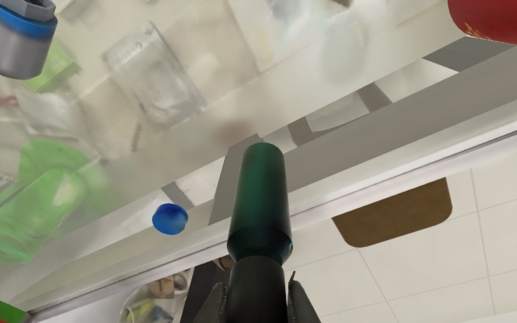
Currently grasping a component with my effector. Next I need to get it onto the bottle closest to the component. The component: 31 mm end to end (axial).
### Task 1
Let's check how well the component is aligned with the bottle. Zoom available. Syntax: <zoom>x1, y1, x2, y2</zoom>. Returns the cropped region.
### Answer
<zoom>190, 183, 330, 323</zoom>
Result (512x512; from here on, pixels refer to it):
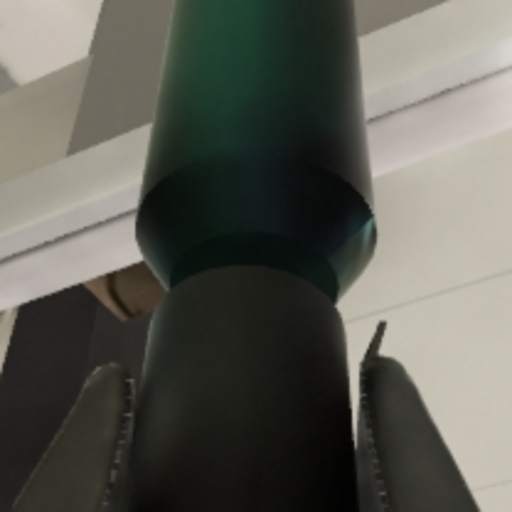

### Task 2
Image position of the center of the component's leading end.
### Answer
(247, 337)

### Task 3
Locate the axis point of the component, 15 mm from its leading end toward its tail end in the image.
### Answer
(242, 474)

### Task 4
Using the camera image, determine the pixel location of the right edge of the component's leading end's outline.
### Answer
(345, 342)

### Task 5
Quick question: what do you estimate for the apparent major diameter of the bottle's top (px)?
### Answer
182 px

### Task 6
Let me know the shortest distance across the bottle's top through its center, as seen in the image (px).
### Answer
114 px

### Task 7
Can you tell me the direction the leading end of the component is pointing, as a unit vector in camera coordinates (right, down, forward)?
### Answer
[0.03, -0.43, 0.90]

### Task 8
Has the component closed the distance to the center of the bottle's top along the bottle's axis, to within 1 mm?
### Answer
no

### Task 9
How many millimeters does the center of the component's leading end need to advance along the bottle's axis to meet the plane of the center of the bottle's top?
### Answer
5.8 mm

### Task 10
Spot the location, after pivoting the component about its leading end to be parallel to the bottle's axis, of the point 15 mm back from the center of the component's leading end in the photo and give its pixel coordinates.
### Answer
(241, 485)

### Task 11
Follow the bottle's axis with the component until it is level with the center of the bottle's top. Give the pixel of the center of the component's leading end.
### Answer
(249, 290)

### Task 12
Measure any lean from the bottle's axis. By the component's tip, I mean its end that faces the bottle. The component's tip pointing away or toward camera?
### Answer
away

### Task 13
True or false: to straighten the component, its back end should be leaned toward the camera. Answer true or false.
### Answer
false

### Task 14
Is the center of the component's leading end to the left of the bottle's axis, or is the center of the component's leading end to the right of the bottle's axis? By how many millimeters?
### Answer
left, 0.5 mm

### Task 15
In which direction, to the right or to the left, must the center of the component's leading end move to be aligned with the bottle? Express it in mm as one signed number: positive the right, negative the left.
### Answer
+0.5

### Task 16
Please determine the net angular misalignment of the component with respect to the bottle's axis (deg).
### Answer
7°
